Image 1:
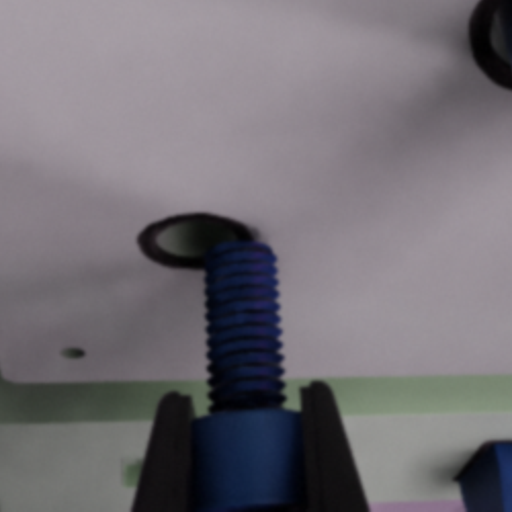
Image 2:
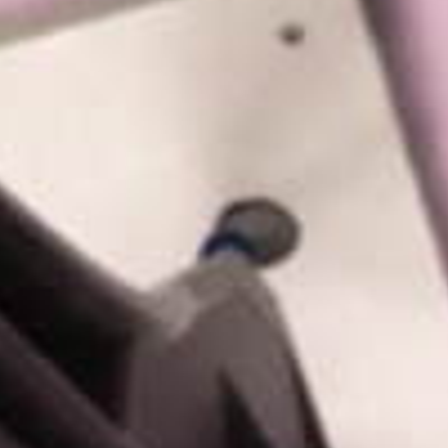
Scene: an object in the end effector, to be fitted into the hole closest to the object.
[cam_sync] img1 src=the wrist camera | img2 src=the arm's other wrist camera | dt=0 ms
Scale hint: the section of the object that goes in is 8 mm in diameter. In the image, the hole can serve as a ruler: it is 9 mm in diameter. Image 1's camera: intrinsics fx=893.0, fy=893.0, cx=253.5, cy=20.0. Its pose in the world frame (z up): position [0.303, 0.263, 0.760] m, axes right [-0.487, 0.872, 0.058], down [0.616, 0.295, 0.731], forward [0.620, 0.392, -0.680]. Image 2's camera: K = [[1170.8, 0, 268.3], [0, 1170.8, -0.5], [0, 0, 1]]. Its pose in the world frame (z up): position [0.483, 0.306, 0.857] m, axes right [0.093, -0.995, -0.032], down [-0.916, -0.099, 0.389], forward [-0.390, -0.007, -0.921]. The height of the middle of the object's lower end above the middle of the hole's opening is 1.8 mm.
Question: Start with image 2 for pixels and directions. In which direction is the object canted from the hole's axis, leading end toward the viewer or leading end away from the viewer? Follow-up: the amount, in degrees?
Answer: Away, 8°
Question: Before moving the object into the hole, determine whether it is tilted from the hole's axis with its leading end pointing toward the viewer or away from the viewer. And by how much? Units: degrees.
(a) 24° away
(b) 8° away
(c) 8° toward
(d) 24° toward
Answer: b
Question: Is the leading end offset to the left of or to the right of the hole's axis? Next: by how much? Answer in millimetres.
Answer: Left, 4.0 mm
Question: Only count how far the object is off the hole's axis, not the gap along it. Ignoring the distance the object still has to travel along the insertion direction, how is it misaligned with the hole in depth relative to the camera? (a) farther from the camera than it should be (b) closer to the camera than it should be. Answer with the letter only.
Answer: a
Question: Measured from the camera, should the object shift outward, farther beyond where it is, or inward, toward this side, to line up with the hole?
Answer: Inward
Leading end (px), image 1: (240, 253)
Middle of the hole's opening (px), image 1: (196, 242)
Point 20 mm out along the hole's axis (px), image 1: (199, 431)
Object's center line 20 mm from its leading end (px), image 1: (250, 454)
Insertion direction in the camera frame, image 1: [-0.06, -0.73, 0.68]
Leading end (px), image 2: (227, 253)
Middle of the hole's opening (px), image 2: (256, 234)
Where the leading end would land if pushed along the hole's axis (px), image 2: (228, 246)
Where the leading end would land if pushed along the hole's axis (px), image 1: (239, 238)
